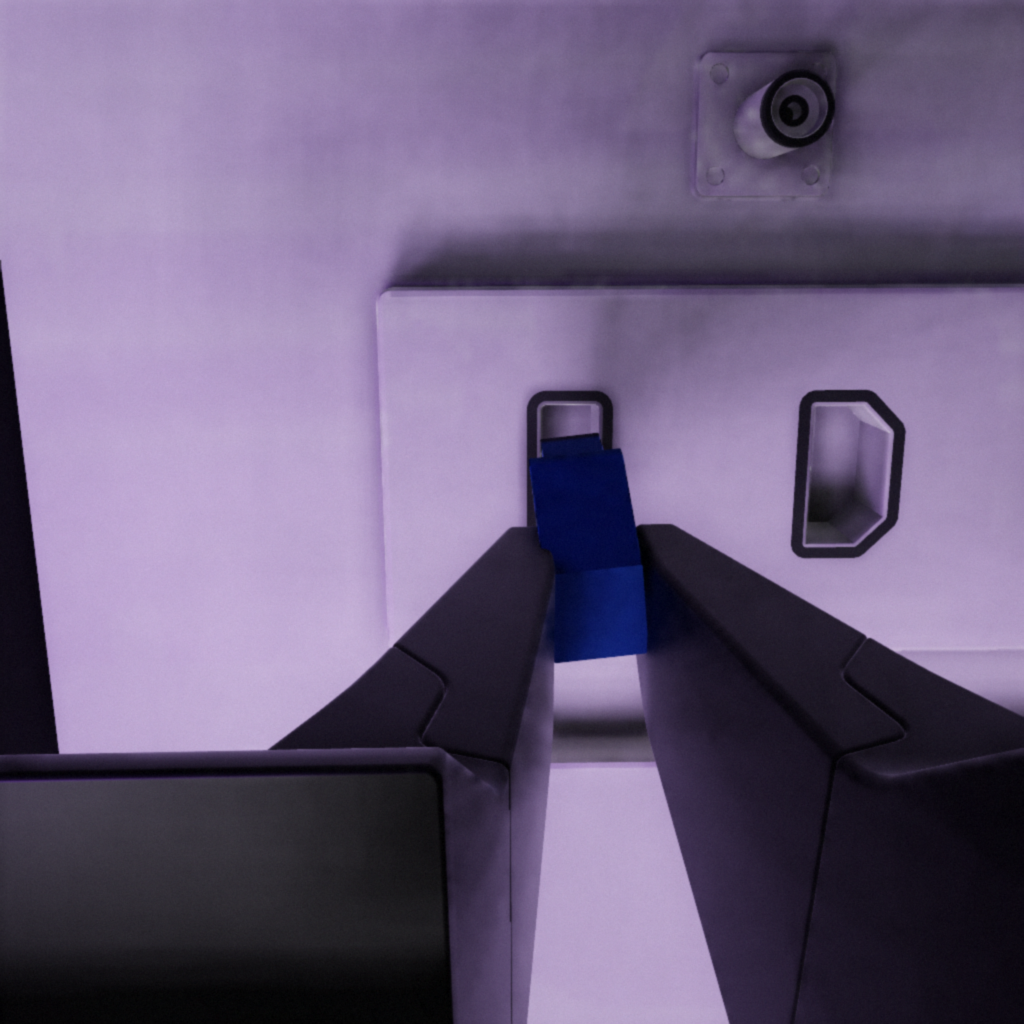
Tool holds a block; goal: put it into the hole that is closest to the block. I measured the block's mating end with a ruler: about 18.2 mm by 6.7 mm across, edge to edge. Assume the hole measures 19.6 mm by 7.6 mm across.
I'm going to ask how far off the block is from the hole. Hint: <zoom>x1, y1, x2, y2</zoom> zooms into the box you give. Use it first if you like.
<zoom>410, 330, 750, 670</zoom>
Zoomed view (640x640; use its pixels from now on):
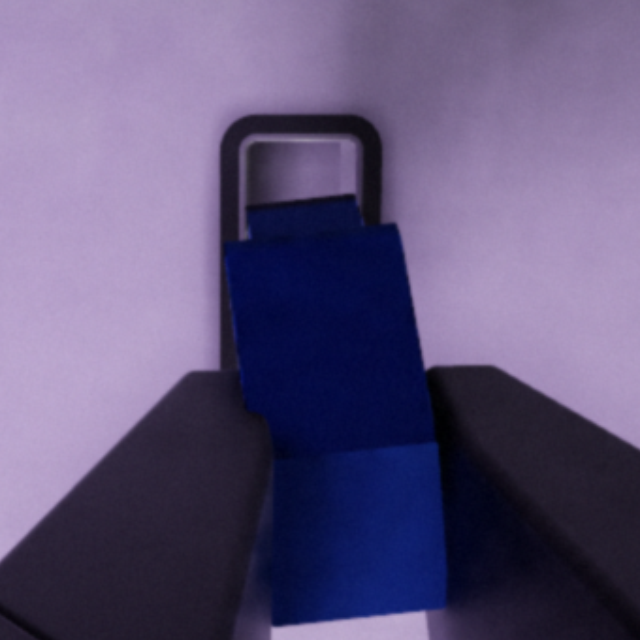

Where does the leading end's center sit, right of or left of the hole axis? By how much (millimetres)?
0 mm

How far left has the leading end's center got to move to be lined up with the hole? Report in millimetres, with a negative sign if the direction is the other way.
0

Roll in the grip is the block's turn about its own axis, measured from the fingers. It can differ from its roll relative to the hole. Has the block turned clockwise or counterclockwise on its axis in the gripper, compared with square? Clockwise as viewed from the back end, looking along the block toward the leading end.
Counterclockwise

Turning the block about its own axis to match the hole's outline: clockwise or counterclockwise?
Clockwise

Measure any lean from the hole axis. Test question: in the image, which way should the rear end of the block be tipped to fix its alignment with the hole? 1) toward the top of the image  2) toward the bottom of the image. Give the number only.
1
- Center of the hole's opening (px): (300,279)
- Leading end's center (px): (313,336)
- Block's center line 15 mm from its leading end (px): (334,443)

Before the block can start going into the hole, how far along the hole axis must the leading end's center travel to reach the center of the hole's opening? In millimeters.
Can't tell exactly when looking along the axis: roughly 9 to 24 mm. A look from the side would settle it.
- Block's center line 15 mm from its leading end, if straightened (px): (334,400)
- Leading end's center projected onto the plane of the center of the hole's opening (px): (296,285)
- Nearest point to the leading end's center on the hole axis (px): (317,330)
